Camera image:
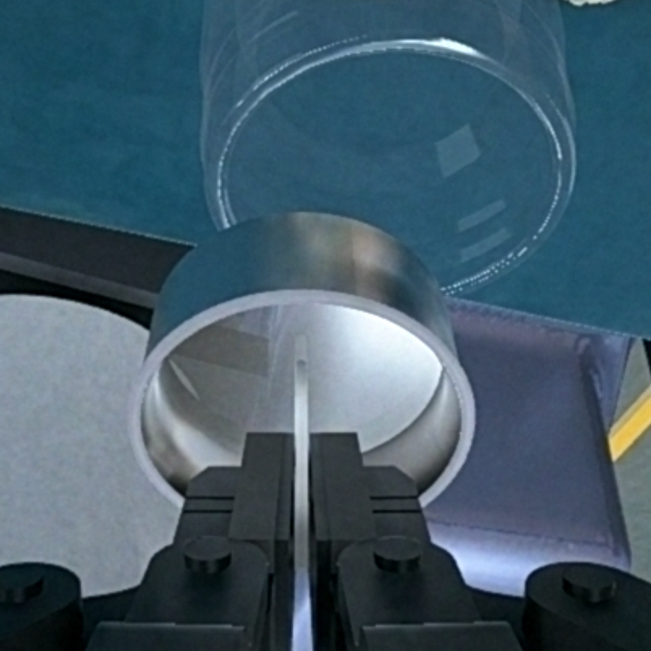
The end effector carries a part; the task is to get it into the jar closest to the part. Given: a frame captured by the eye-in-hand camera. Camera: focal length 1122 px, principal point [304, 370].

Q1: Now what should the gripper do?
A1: Tilt the part's rear end 11° to the far side, pivoting on its leading end. Move the part 15.2 mm right and 9.4 mm to the near side. Then slide it straight in.
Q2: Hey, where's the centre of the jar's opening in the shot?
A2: [389, 191]
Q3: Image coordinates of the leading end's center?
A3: [301, 336]
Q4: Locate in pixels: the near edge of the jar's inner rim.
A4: [390, 53]
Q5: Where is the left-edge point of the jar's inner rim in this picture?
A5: [225, 197]
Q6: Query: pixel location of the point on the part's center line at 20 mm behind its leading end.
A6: [301, 422]
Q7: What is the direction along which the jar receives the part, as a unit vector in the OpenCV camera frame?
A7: [0.00, -0.79, 0.61]
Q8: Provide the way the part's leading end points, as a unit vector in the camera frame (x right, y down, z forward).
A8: [0.00, -0.66, 0.75]
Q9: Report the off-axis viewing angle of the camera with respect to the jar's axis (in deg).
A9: 43
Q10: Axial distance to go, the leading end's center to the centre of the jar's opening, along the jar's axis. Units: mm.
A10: 22.9 mm
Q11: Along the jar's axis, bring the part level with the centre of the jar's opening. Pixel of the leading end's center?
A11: [301, 234]
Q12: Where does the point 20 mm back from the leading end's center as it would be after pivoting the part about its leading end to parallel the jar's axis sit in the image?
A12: [300, 439]
